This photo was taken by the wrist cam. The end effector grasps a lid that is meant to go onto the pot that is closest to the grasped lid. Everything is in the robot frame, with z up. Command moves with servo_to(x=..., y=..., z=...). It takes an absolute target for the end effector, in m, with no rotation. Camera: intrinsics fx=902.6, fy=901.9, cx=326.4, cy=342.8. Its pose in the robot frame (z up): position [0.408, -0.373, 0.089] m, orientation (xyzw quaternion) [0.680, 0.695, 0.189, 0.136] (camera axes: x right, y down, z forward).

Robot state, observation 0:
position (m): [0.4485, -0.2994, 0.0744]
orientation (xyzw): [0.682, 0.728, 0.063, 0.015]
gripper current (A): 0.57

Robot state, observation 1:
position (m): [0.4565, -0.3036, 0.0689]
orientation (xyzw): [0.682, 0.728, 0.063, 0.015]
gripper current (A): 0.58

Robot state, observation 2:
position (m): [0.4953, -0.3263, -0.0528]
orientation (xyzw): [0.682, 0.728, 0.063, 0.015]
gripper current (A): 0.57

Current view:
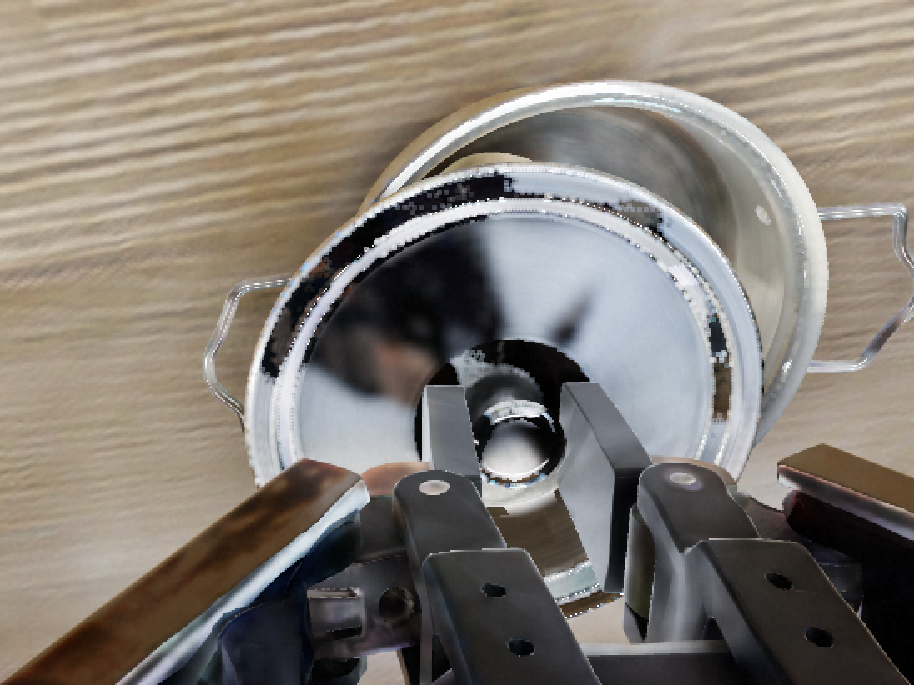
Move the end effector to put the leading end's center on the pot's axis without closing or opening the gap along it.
servo_to(x=0.4824, y=-0.3120, z=-0.0528)
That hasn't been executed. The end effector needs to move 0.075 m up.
servo_to(x=0.4953, y=-0.3263, z=0.0222)
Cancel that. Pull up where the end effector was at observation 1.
[0.4565, -0.3036, 0.0689]
